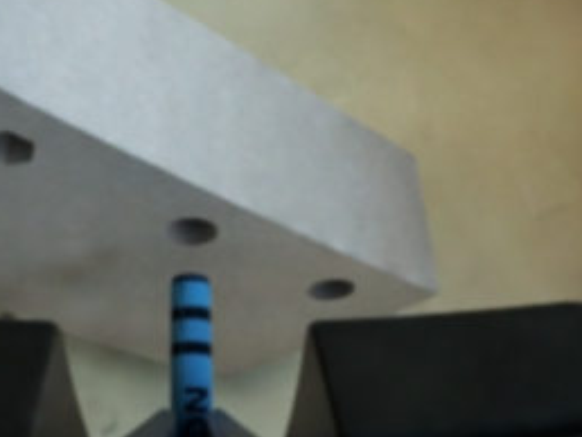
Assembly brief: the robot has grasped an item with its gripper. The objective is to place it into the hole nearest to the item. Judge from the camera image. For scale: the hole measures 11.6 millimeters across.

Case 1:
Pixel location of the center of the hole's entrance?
(190, 232)
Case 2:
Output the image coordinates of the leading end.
(190, 278)
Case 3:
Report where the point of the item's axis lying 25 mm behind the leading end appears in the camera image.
(191, 401)
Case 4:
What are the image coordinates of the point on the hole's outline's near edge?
(190, 218)
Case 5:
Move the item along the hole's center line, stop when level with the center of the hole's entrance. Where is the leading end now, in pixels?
(189, 231)
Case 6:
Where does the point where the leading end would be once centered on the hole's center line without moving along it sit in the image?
(190, 279)
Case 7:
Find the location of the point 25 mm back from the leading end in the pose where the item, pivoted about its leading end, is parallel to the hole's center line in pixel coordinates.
(191, 396)
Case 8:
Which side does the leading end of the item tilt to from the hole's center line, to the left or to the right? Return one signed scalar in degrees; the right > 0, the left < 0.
0
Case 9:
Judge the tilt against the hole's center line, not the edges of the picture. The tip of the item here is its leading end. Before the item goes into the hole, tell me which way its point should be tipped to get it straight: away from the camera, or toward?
Away
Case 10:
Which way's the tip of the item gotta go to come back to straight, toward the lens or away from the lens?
Away
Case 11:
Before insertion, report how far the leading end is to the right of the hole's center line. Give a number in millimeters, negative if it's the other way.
-0.1
